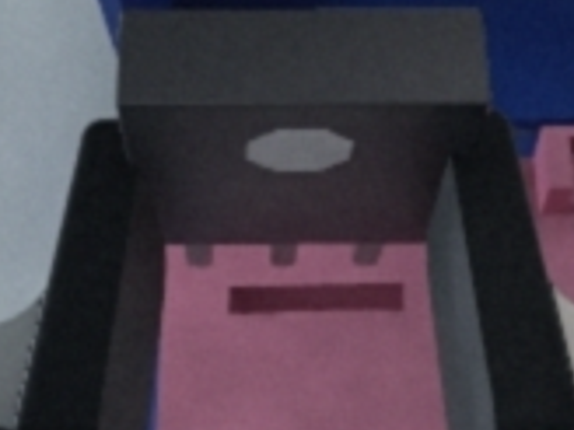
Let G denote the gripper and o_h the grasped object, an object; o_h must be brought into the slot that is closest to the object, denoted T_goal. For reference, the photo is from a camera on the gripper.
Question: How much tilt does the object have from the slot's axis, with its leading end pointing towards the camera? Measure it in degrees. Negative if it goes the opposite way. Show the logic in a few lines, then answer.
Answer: If it were straight, the object would be seen about 19° from end-on
It's seen about 18° from end-on
Its back end leans 19 - 18 = 1° nearer to the camera, so its leading end points further from the camera
=> -1

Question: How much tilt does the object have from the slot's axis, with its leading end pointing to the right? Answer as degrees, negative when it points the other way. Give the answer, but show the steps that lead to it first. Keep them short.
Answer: Leading end at (281, 263)
50 mm back along its center line: (300, 78)
If it were straight, that would be at (230, 72)
The difference has a component of 67.1 px to the right
At about 11.87 px/mm, that's 67.1 / 11.87 = 5.7 mm
Its back end leans asin(5.7 / 50) = 7° that way, so its leading end points to the left
=> -7
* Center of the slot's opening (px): (315, 298)
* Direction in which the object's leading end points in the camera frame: [-0.02, 0.41, 0.91]
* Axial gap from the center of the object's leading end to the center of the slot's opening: 20.5 mm
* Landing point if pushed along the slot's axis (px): (294, 310)
